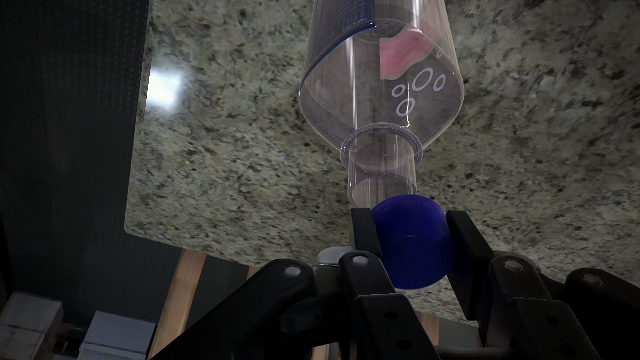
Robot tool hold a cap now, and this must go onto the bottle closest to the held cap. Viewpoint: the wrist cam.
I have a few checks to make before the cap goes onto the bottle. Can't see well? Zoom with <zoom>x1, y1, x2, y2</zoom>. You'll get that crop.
<zoom>300, 110, 500, 310</zoom>
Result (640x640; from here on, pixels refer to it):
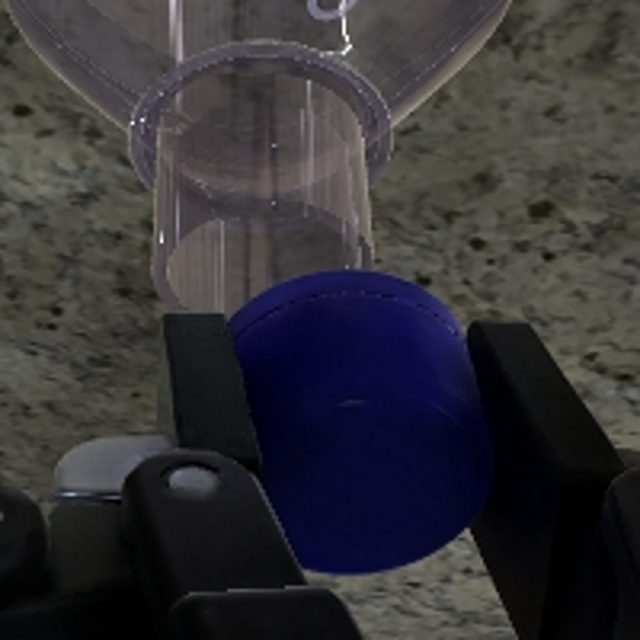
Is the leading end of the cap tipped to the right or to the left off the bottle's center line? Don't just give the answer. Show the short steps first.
Leading end at [335, 370]
10 mm back along its center line: [347, 431]
If it were straight, that would be at [340, 443]
The difference has a component of 7.3 px to the right
At about 9.2 px/mm, that's 7.3 / 9.2 = 0.8 mm
Its back end leans asin(0.8 / 10) = 5° that way, so its leading end points to the left
So: Left
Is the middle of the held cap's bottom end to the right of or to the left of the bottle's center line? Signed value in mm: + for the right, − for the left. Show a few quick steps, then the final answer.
Leading end at [335, 370], bottle at [262, 273]
Gap along the axis ≈ 6.4 mm
Pushed straight on, it lands at [332, 326]
Its miss has a component of 68.3 px to the right
Scale that way ≈ 8.7 px/mm
Offset = 68.3 / 8.7 = 7.9 mm
So: 7.9
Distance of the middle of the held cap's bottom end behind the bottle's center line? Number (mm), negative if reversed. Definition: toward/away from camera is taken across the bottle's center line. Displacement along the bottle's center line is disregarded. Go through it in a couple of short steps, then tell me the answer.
Leading end at [335, 370], bottle at [262, 273]
Gap along the axis ≈ 6.4 mm
Pushed straight on, it lands at [332, 326]
Its miss has a component of 55.0 px away from the viewer
Scale that way ≈ 5.39 px/mm
Offset = 55.0 / 5.39 = 10.2 mm
So: 10.2
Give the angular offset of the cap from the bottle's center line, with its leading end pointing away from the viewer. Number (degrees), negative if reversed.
12
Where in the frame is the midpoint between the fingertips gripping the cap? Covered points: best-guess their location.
[333, 391]
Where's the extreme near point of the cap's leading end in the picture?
[330, 268]
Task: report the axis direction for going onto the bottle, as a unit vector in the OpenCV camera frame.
[0.07, -0.75, 0.66]
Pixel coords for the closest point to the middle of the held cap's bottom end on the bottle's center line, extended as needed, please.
[263, 318]
